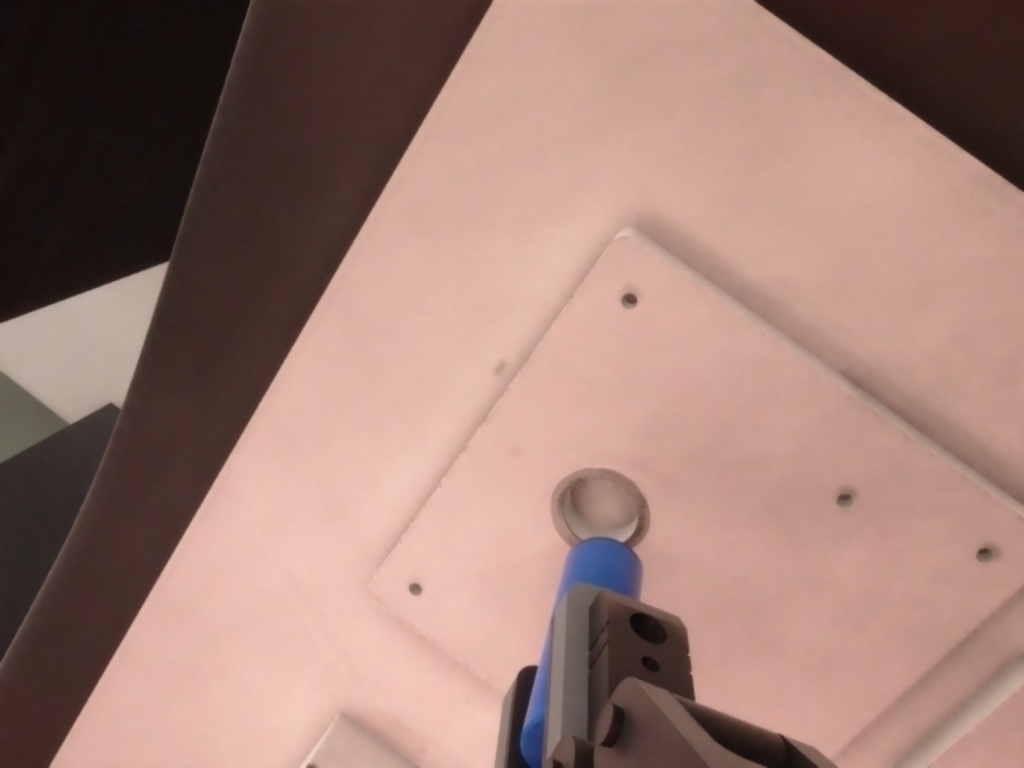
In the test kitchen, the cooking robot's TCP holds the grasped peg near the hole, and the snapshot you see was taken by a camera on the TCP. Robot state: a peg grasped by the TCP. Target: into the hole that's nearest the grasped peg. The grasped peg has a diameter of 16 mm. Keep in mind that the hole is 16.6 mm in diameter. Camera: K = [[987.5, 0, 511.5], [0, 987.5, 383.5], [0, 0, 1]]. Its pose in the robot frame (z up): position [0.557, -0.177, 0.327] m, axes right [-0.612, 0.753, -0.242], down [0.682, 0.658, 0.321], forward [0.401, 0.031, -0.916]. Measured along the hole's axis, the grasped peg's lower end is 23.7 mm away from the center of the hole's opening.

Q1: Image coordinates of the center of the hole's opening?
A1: x=600, y=514
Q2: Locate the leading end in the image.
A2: x=603, y=569
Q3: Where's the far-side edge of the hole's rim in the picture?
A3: x=589, y=545
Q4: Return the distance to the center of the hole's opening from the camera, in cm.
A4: 22.4 cm
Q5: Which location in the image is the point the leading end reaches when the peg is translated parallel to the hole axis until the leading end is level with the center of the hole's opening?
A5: x=620, y=516
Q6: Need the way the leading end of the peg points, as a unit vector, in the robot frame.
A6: [-0.04, -0.10, -0.99]
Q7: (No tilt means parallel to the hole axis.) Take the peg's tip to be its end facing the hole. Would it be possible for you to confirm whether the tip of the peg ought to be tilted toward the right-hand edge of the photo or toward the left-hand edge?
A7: It ought to be tilted toward the right-hand edge.
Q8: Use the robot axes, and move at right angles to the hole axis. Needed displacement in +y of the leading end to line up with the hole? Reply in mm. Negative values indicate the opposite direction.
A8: -3.6
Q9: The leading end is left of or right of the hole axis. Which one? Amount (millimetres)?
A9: Right, 4.4 mm
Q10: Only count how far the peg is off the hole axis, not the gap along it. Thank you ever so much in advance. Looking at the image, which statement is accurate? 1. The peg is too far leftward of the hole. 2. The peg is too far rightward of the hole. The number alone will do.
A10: 2
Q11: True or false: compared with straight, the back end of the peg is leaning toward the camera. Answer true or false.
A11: false
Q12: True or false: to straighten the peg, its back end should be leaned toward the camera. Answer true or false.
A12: true
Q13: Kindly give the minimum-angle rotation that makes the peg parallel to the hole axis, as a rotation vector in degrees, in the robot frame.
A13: [6, -3, 0]
